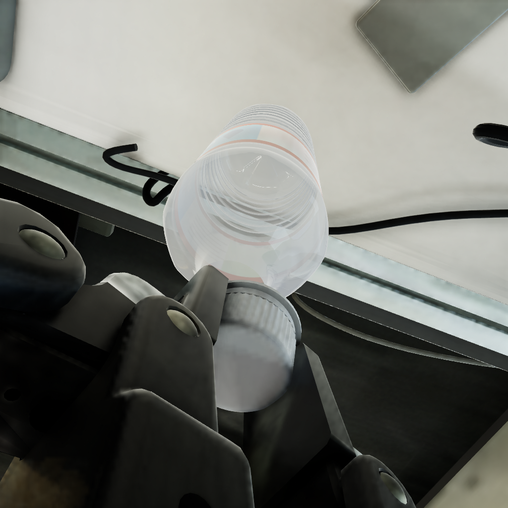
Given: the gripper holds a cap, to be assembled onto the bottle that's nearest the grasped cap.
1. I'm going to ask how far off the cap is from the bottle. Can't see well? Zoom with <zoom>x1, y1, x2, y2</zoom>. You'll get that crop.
<zoom>140, 160, 380, 400</zoom>
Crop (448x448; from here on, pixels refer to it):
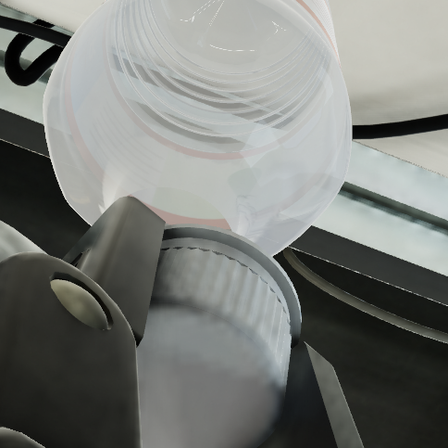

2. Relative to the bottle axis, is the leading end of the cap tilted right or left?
Right

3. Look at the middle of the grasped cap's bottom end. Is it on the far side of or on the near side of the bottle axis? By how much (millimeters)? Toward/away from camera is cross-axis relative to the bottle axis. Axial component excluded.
4.4 mm to the near side

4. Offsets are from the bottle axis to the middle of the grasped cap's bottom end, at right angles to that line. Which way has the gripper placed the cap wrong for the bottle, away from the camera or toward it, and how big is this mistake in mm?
Toward the camera, 4.4 mm.

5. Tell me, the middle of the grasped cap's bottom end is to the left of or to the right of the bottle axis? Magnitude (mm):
6.6 mm right
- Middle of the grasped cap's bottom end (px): x=199, y=311
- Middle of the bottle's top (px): x=176, y=211
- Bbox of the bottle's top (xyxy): [110, 150, 243, 267]
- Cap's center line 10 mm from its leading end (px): x=184, y=358
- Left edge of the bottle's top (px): x=110, y=197
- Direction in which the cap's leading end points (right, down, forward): [0.17, -0.42, 0.89]
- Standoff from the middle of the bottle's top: 32.1 mm
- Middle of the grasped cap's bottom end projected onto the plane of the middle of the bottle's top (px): x=218, y=197
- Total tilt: 5°
